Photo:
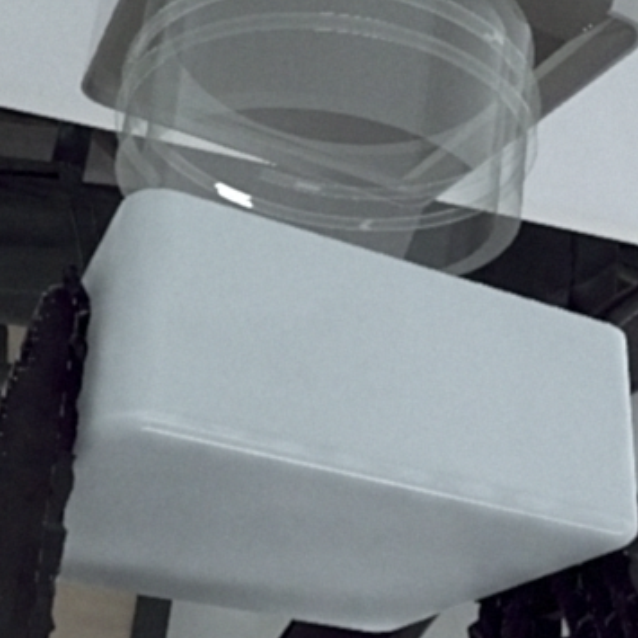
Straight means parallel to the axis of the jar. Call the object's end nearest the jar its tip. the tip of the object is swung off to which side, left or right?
left
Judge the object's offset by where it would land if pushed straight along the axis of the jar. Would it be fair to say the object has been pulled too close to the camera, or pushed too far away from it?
pushed
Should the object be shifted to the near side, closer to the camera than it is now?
Yes
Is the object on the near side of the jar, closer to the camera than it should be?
No
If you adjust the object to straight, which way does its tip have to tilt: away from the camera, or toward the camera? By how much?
Toward the camera, 8.2 degrees
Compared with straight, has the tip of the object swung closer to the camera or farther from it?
farther
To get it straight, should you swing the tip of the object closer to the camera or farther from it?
closer
